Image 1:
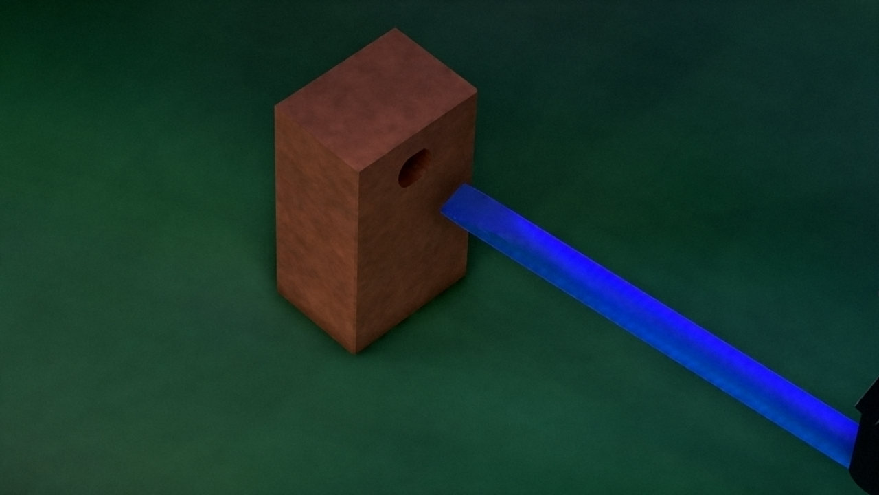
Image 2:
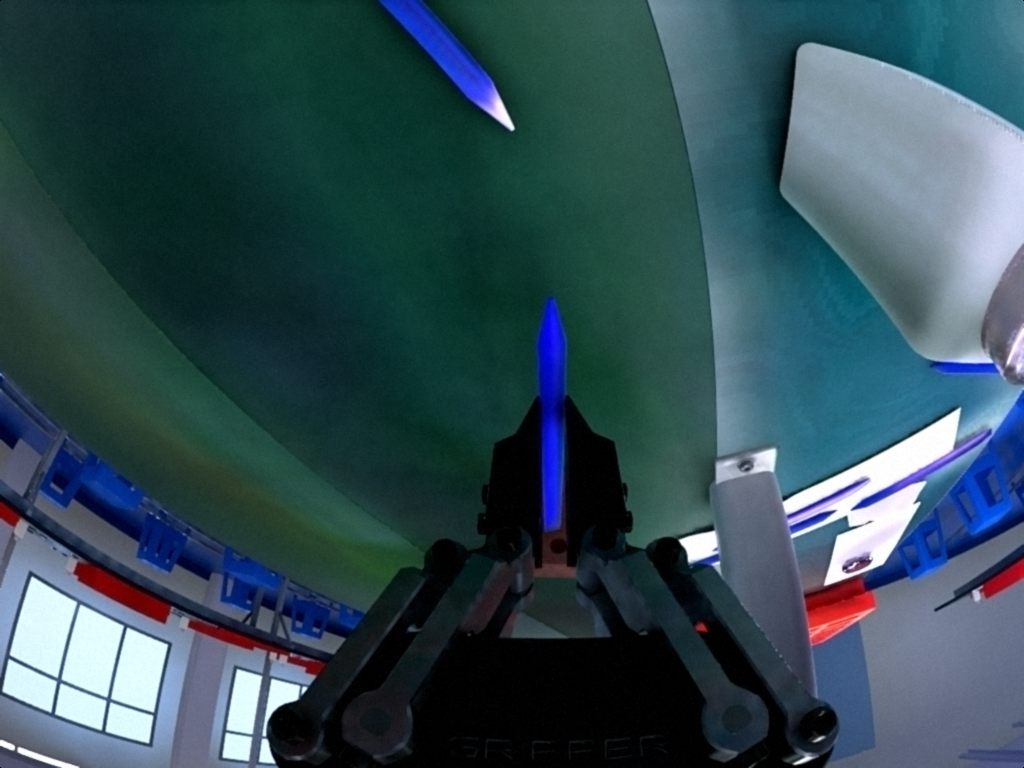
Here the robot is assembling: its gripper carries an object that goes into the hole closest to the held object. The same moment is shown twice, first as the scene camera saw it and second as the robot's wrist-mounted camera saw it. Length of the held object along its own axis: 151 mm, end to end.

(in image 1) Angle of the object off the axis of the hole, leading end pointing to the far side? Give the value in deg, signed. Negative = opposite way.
-3

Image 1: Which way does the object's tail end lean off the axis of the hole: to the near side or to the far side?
far side

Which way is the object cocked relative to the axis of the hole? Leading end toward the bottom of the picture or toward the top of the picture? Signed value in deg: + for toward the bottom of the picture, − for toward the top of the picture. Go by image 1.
+6

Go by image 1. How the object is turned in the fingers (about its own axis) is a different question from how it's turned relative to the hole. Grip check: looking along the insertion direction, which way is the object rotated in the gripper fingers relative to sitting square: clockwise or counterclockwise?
Counterclockwise

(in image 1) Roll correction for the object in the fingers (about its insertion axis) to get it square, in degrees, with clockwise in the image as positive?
14°

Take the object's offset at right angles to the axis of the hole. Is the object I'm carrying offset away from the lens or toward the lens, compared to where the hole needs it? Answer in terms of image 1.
It's offset away from the lens.

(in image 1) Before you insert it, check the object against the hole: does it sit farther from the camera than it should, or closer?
Farther

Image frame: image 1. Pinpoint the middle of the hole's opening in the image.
(414, 168)

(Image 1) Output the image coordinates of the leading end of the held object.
(451, 197)

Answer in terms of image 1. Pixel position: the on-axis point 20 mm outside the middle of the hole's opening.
(483, 221)

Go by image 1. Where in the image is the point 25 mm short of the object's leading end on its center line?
(547, 256)

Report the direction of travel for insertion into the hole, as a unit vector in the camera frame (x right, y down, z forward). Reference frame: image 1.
[-0.70, -0.55, 0.45]

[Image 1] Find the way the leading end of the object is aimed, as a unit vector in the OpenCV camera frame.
[-0.77, -0.49, 0.40]

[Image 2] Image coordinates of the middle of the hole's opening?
(558, 545)

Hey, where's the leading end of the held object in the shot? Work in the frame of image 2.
(552, 530)

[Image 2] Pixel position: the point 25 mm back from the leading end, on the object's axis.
(552, 510)

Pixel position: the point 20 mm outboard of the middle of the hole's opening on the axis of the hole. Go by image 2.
(563, 532)

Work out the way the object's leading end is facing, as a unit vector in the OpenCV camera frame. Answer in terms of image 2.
[0.08, 0.66, 0.75]

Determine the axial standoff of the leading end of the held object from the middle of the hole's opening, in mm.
6.9 mm

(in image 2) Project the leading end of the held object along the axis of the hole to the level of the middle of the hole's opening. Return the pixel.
(550, 534)

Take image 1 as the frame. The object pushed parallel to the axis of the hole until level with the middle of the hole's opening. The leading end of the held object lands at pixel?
(428, 179)
